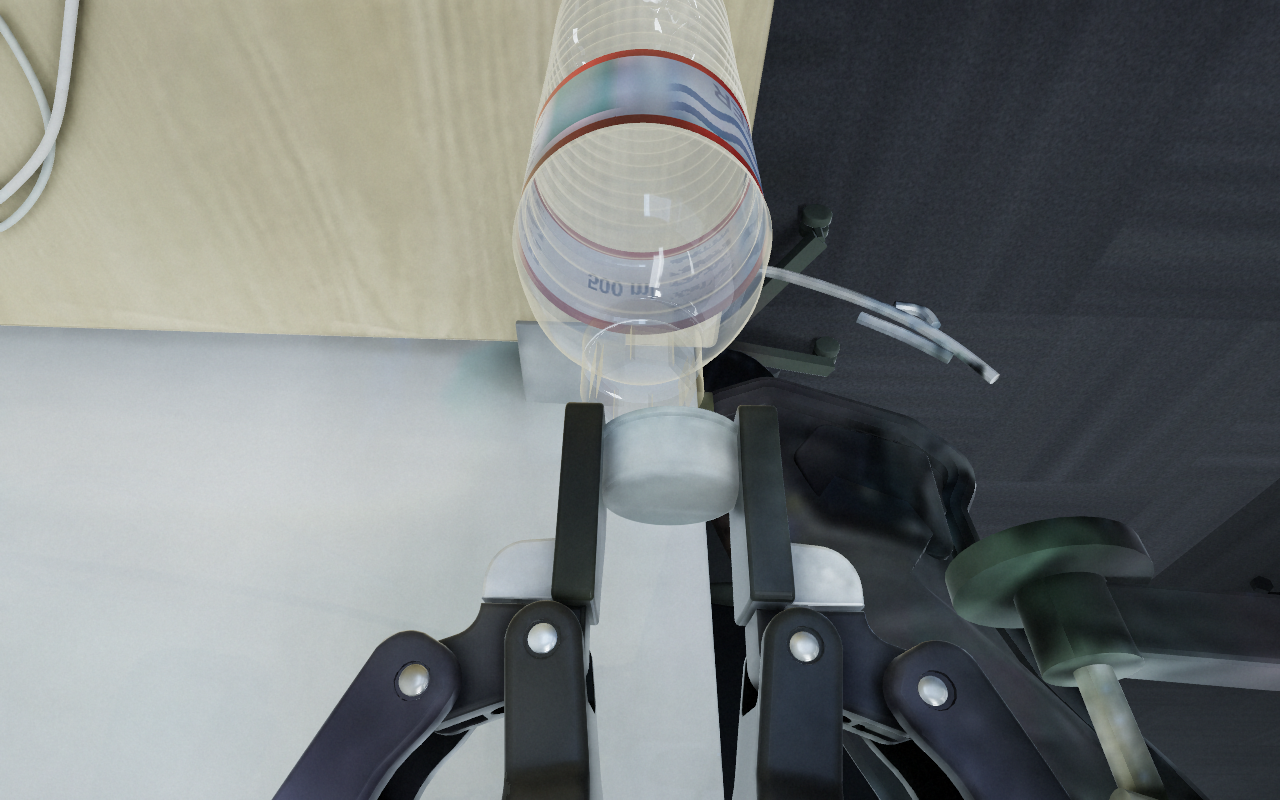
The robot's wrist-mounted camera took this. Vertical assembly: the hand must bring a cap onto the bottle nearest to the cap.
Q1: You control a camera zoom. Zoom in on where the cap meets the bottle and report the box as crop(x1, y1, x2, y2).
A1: crop(530, 280, 780, 530)
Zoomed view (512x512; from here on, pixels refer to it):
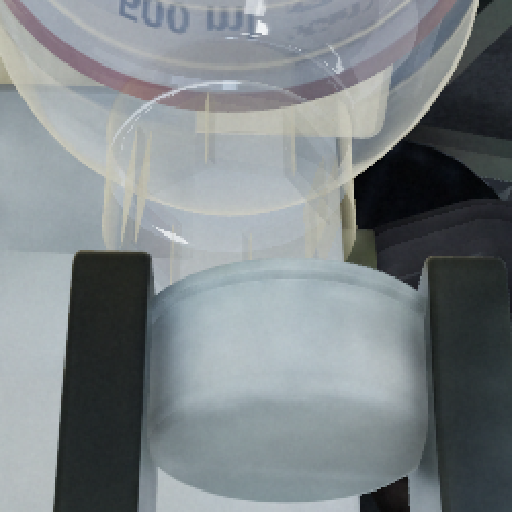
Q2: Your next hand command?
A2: Tilt the cap's tail end 10° towards the camera, pivoting on its leading end. Move the cap 5.4 mm left and 3.3 mm towards the camera. Then push it straight on.
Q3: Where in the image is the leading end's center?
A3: [286, 334]
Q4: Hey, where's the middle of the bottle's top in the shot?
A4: [229, 234]
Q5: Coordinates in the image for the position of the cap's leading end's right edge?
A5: [438, 333]
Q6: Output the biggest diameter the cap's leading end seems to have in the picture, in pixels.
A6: 305
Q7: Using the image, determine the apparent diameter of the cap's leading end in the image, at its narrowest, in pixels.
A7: 144
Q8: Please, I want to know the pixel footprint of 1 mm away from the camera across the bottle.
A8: 6.7
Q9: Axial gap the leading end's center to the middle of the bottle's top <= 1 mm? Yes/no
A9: No
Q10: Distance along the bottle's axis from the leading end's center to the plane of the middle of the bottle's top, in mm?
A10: 10.0 mm
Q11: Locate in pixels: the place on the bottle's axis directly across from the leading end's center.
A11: [229, 313]
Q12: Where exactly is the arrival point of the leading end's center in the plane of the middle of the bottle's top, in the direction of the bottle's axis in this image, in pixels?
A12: [284, 255]
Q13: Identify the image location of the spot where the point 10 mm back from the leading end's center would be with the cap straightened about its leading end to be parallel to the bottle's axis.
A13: [289, 420]
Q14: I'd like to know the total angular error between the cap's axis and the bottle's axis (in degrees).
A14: 10
